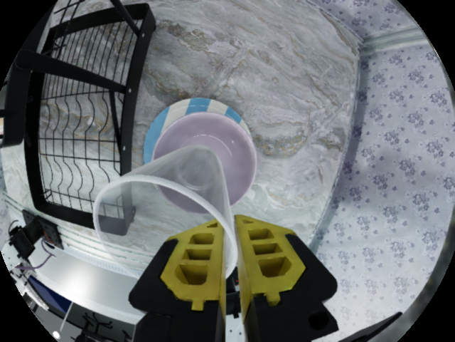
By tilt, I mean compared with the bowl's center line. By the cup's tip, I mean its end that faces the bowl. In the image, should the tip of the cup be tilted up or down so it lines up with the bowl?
down
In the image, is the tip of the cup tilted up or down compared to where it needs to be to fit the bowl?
up
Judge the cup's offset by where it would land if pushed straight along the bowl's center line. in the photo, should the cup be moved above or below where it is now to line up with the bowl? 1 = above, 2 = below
2
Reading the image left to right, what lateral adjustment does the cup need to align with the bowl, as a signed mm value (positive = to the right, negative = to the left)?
+9 mm
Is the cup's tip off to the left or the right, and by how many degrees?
The right, 9°
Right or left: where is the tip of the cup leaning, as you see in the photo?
right
